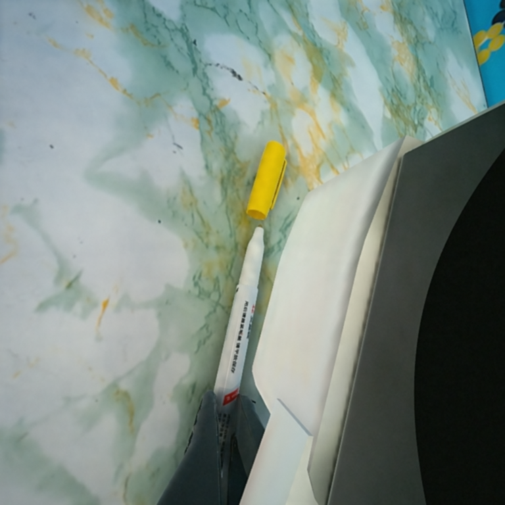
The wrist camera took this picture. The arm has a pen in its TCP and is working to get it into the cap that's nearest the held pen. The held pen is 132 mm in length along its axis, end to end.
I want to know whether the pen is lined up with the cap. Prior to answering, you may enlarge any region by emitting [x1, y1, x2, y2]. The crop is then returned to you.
[210, 190, 310, 290]
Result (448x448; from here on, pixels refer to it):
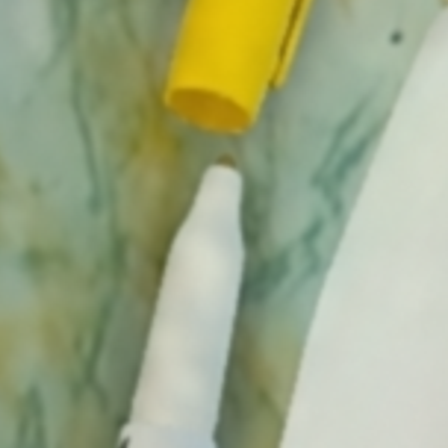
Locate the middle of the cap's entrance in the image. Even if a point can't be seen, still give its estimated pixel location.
(208, 110)
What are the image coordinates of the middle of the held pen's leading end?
(227, 154)
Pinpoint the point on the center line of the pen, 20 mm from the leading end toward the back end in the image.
(193, 322)
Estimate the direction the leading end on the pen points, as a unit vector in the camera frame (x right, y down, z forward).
[0.19, -0.93, 0.32]
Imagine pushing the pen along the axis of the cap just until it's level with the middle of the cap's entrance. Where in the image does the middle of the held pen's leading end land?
(238, 118)
